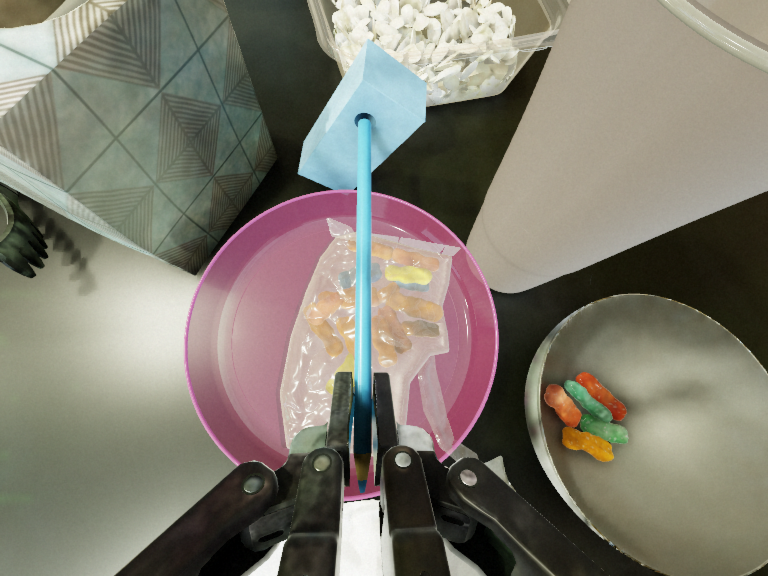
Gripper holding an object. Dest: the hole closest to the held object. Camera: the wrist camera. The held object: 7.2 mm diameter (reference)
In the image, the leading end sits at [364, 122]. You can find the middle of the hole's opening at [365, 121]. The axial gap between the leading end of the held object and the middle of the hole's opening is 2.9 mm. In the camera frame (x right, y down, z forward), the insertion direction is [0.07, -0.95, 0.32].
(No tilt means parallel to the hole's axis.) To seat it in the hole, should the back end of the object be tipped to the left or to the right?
left
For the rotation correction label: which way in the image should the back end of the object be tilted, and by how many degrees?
Left, 5°
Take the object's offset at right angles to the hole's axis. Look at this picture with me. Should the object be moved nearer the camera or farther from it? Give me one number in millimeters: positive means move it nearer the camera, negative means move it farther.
-2.1 mm
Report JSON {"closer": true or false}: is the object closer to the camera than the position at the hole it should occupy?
{"closer": true}
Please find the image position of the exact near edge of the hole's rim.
[366, 112]
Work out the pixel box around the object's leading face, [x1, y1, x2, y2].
[358, 117, 371, 128]
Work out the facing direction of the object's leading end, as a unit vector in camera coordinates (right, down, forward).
[-0.01, -0.95, 0.31]
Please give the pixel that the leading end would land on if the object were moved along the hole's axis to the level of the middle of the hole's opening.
[365, 118]
